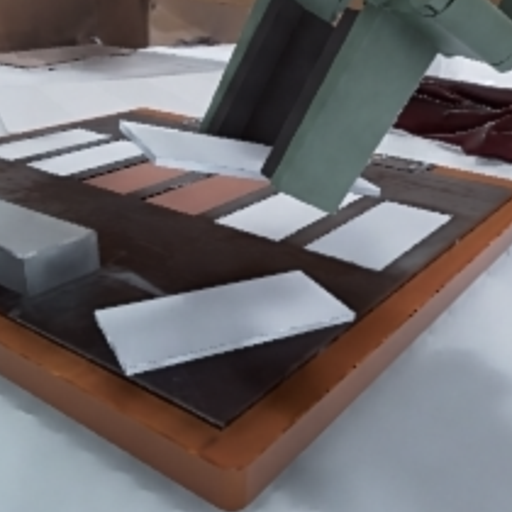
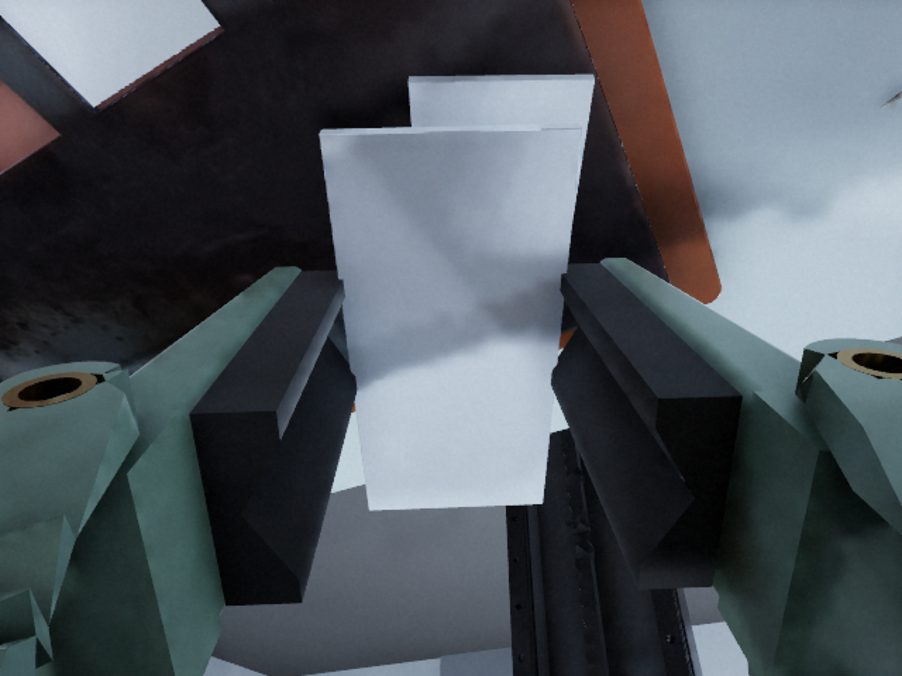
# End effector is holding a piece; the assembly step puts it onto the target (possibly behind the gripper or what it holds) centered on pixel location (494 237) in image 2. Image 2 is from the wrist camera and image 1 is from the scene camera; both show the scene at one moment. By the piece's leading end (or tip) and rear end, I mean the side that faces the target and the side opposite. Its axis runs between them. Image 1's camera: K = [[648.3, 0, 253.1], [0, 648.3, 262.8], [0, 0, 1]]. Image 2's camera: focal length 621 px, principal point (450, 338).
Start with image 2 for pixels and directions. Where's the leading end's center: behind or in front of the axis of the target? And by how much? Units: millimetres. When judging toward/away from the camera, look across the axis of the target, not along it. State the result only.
In front, 13 mm
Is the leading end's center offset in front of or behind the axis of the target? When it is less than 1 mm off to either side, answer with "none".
In front
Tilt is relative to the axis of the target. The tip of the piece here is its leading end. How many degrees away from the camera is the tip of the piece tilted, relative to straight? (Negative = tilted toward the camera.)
14°
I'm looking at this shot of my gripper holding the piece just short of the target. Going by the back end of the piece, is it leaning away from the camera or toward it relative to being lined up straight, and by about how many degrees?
Toward the camera, 14°
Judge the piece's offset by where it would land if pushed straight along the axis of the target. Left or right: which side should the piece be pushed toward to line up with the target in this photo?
right
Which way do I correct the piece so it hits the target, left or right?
right
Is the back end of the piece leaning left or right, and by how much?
Right, 4°
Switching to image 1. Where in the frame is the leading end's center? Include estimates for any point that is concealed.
(251, 163)
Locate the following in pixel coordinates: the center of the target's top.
(225, 312)
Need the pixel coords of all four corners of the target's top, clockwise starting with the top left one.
(93, 310), (300, 269), (356, 313), (125, 369)
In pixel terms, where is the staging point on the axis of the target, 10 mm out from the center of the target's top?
(225, 284)
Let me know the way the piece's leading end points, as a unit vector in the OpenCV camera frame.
[-0.26, 0.90, 0.36]
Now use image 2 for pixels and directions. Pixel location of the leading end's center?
(453, 350)
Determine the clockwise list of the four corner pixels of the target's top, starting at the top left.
(405, 80), (596, 78), (554, 343), (426, 343)
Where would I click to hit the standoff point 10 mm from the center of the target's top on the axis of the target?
(495, 266)
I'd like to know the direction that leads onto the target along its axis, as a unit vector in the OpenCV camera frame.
[0.02, -0.75, 0.66]
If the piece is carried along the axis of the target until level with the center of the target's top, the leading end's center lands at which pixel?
(456, 192)
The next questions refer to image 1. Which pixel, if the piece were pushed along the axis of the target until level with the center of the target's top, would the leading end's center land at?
(249, 293)
